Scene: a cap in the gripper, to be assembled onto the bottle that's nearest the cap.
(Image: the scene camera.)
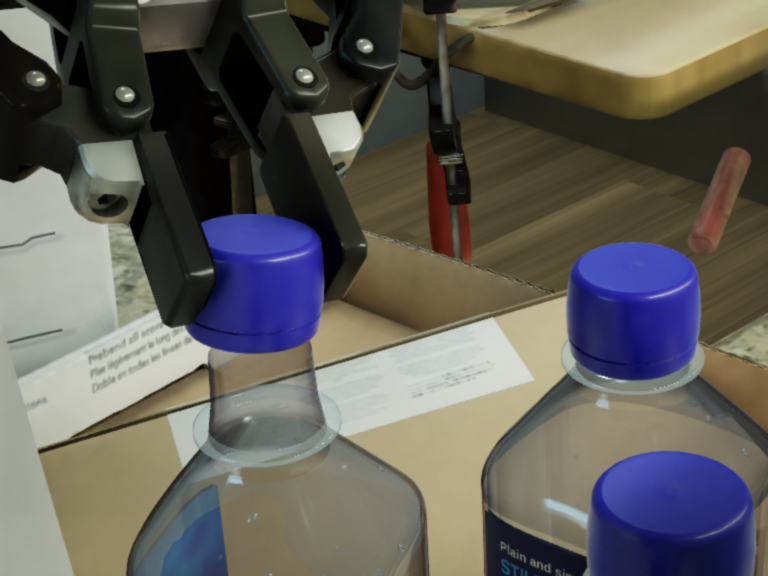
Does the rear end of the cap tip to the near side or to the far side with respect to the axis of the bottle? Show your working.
Bottom at (252, 327)
20 mm back along its center line: (253, 241)
If it were straight, that would be at (243, 245)
The difference has a component of 3.7 px to the far side
At about 2.04 px/mm, that's 3.7 / 2.04 = 1.8 mm
Its rear end leans asin(1.8 / 20) = 5° that way, so its bottom points to the near side
Final answer: Far side
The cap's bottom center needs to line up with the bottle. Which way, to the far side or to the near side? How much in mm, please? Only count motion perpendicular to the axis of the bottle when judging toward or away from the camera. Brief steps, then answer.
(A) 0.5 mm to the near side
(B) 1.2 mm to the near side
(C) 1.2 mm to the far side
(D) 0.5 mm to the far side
Bottom at (252, 327), bottle at (259, 351)
Gap along the axis ≈ 5.3 mm
Pushed straight on, it lands at (254, 349)
Its miss has a component of 2.6 px to the far side
Scale that way ≈ 2.24 px/mm
Offset = 2.6 / 2.24 = 1.2 mm
Final answer: B
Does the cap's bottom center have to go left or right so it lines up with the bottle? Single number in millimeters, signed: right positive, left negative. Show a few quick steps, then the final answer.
Bottom at (252, 327), bottle at (259, 351)
Gap along the axis ≈ 5.3 mm
Pushed straight on, it lands at (254, 349)
Its miss has a component of 5.0 px left
Scale that way ≈ 4.6 px/mm
Offset = 5.0 / 4.6 = 1.1 mm
Final answer: 1.1
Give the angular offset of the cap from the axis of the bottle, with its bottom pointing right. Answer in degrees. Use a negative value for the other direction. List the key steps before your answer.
Bottom at (252, 327)
20 mm back along its center line: (253, 241)
If it were straight, that would be at (243, 245)
The difference has a component of 10.2 px right
At about 4.73 px/mm, that's 10.2 / 4.73 = 2.2 mm
Its rear end leans asin(2.2 / 20) = 6° that way, so its bottom points left
Final answer: -6
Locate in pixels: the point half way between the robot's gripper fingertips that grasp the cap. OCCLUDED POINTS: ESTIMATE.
(269, 295)
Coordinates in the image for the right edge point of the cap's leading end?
(319, 327)
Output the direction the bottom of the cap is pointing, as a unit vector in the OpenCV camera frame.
[-0.04, 0.93, 0.37]
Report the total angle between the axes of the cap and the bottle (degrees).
8°
